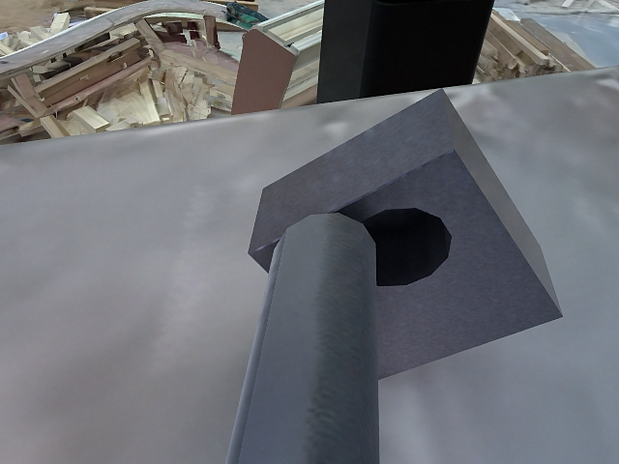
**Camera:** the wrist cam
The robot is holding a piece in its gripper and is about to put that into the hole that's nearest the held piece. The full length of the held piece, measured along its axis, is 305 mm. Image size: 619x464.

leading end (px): (324, 257)
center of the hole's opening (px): (396, 249)
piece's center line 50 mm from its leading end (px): (315, 355)
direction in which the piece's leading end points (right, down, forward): [0.07, -0.51, 0.85]
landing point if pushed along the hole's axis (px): (325, 243)
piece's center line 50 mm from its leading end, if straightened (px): (313, 375)
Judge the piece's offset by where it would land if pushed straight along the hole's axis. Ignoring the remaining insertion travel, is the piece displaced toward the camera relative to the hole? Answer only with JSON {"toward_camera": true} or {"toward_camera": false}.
{"toward_camera": true}
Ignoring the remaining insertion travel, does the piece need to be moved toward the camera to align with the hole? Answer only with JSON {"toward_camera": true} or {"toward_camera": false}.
{"toward_camera": false}
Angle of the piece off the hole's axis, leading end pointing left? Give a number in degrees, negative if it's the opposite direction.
1
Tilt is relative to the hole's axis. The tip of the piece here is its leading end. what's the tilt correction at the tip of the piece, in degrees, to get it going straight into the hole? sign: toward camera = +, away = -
+10°
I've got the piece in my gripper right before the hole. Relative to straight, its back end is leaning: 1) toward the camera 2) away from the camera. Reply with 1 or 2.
1
